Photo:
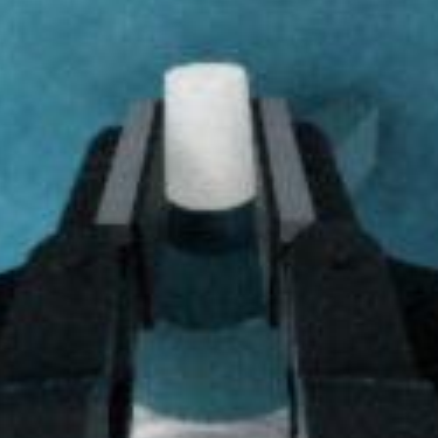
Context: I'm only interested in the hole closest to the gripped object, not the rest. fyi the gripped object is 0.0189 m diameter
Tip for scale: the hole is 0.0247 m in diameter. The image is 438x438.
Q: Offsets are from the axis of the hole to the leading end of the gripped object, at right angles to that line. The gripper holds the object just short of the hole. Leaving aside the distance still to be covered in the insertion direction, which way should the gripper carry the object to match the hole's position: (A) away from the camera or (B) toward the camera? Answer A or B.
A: A
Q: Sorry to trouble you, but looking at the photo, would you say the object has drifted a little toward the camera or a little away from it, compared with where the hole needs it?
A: toward
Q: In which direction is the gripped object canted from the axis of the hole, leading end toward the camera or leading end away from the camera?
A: toward
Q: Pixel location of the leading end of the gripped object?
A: (210, 188)
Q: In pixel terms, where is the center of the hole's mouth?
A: (212, 220)
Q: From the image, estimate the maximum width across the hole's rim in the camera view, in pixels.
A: 107 px
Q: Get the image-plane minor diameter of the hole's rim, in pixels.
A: 66 px
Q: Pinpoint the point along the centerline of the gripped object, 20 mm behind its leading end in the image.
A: (206, 93)
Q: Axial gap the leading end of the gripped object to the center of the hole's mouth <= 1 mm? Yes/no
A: no
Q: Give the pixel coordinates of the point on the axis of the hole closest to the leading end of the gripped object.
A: (209, 162)
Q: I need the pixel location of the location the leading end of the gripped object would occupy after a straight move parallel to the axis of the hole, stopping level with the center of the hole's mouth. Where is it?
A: (214, 250)
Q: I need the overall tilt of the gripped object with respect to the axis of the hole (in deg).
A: 6°
